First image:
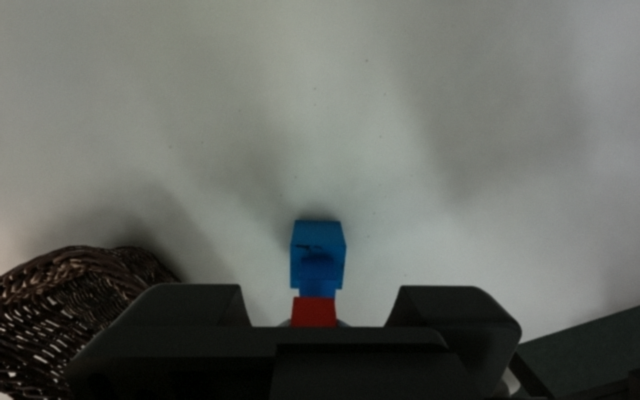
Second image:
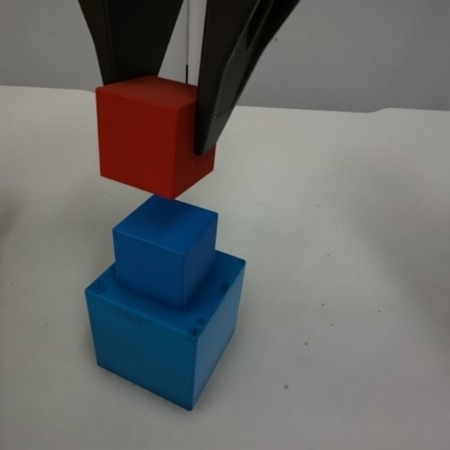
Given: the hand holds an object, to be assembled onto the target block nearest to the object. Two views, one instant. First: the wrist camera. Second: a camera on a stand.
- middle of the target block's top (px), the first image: (317, 294)
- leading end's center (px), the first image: (312, 313)
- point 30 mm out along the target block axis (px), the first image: (317, 328)
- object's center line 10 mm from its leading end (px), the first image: (312, 324)
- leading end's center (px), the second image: (159, 173)
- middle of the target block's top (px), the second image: (167, 219)
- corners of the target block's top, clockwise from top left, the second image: (110, 228), (154, 192), (219, 212), (184, 254)
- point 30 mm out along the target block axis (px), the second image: (167, 145)
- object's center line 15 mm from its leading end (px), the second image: (161, 132)
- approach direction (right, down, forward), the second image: [-0.08, 0.82, 0.57]
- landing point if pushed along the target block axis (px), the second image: (160, 217)
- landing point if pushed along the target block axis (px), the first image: (313, 293)

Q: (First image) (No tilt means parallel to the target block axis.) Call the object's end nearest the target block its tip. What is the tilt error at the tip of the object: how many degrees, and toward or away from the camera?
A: 3.5° away from the camera

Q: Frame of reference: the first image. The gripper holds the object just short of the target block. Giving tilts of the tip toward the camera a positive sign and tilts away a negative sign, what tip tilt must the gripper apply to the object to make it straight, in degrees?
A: +3.5°

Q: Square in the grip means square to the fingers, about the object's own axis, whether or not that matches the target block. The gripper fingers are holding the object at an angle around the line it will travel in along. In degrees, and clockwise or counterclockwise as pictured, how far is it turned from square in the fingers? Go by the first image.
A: 1.7 degrees, clockwise

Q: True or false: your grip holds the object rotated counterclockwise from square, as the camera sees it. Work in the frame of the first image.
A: False

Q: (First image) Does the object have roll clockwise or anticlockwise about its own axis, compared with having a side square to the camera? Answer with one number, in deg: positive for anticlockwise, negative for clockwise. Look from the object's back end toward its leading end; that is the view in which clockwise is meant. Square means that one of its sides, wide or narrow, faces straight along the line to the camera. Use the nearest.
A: -2.8

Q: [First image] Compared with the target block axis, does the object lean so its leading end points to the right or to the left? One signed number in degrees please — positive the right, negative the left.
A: -0.6

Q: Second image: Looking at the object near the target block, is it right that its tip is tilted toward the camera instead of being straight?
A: Yes

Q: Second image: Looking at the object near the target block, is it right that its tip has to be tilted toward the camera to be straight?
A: No
